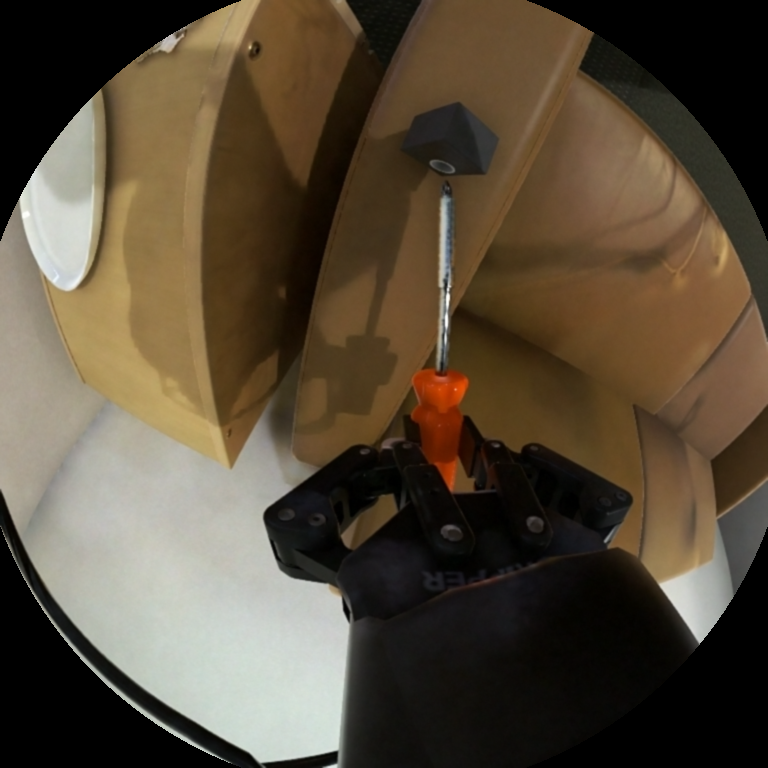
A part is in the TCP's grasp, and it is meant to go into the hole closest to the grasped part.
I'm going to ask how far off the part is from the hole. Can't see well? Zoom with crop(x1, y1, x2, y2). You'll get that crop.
crop(390, 160, 490, 260)
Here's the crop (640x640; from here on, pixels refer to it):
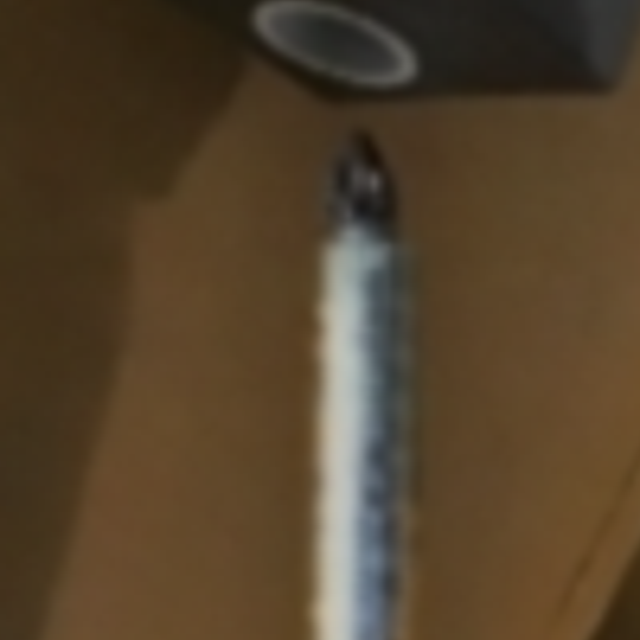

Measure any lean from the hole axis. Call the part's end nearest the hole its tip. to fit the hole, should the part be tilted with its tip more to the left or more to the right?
right

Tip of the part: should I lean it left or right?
Right.

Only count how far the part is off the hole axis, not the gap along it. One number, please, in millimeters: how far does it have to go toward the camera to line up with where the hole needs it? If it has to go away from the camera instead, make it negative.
+6 mm

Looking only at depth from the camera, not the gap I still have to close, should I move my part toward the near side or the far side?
Toward the near side.

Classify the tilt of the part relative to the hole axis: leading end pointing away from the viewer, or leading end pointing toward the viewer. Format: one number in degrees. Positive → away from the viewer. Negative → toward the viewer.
2

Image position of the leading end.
(359, 130)

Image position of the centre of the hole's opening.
(335, 43)

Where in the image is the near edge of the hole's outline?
(344, 17)

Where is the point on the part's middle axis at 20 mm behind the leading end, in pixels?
(363, 355)

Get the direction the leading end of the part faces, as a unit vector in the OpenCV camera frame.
[0.01, -0.94, -0.33]

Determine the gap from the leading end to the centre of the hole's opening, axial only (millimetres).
4

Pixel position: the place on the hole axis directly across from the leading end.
(318, 85)

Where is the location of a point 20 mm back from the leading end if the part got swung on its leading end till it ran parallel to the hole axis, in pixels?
(278, 339)

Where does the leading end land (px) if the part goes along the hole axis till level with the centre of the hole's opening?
(375, 90)
